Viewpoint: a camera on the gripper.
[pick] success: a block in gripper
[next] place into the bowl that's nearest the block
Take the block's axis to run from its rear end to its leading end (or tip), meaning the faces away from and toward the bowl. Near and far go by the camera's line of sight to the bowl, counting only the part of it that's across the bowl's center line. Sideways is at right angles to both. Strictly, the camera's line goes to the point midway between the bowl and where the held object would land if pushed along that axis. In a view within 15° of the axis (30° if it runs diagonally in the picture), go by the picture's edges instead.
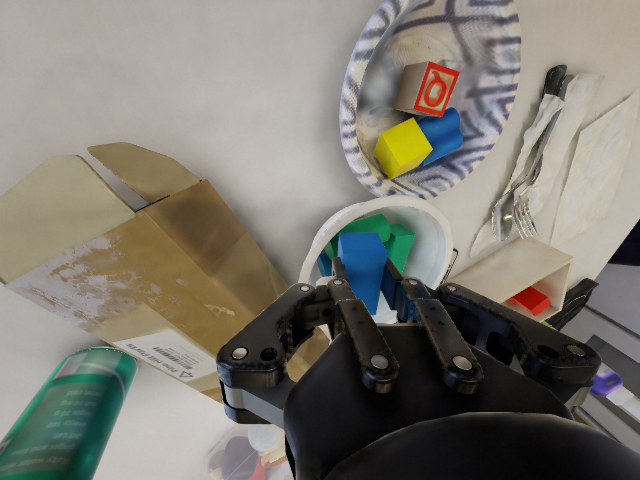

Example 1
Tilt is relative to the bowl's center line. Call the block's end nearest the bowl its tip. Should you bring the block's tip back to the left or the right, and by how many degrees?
The left, 12°
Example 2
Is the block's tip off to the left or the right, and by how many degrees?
The right, 12°
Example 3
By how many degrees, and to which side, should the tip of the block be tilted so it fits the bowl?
12° to the left
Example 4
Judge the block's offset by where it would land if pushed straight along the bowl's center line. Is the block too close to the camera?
Yes.
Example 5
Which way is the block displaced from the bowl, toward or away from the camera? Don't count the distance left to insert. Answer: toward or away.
toward
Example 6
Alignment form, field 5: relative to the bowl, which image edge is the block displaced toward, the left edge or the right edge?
Left edge
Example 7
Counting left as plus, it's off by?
11 mm
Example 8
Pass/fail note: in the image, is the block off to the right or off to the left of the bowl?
Off to the left
